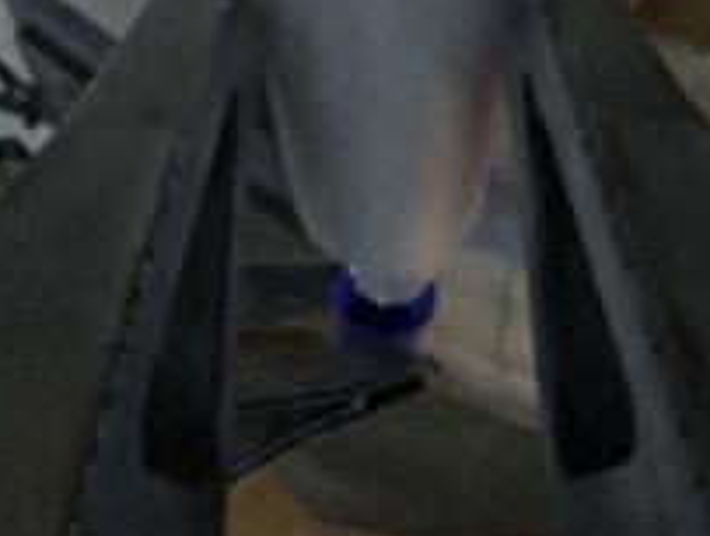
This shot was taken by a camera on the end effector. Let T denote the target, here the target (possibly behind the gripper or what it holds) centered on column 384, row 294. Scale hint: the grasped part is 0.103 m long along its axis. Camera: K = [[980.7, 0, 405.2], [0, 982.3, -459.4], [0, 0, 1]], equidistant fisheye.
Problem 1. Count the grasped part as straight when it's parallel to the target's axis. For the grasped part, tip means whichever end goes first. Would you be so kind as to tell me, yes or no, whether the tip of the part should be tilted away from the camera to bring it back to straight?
No

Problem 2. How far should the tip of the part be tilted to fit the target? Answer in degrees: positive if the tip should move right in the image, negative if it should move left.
-5°
